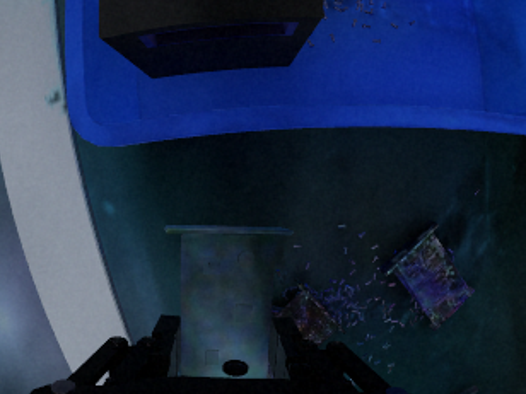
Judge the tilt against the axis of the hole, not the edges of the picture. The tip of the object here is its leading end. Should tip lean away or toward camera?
toward

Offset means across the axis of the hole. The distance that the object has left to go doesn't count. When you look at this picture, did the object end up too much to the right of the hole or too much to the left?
left

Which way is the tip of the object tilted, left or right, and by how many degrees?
Right, 8 degrees

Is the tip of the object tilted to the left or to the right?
The tip is tilted to the right.

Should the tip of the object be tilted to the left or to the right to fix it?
The tip should be tilted to the left.
